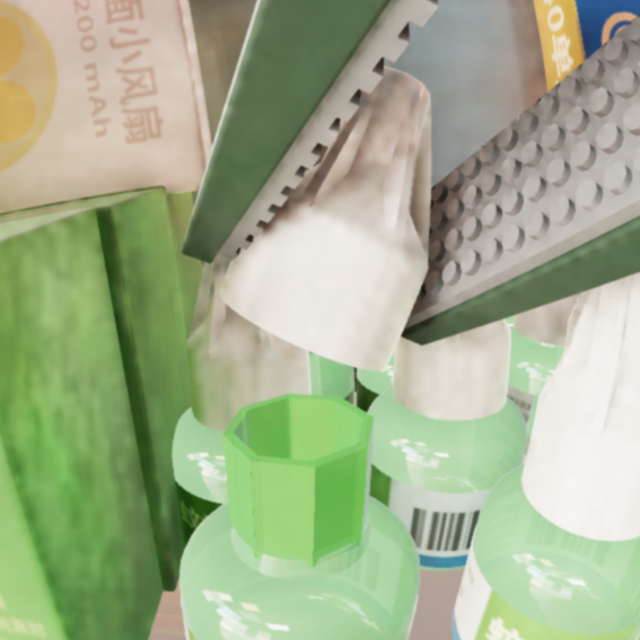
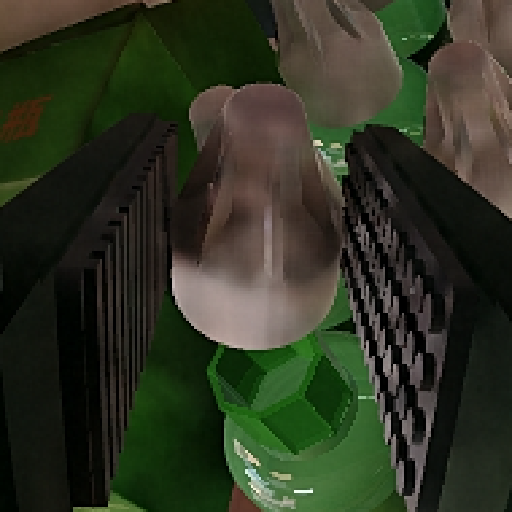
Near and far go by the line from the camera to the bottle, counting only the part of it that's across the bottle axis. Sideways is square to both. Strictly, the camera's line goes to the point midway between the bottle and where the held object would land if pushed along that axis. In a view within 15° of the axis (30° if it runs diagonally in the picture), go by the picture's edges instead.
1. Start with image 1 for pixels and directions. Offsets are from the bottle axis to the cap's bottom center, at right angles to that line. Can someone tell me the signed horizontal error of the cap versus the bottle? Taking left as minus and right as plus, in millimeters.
+1.1 mm
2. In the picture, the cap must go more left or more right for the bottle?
More left
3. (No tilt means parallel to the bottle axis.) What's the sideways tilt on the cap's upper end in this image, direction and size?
Right, 26°
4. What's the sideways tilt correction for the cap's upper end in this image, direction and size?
Left, 26°
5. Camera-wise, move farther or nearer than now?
Nearer
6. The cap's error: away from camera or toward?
Away from the camera.
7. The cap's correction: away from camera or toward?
Toward the camera.
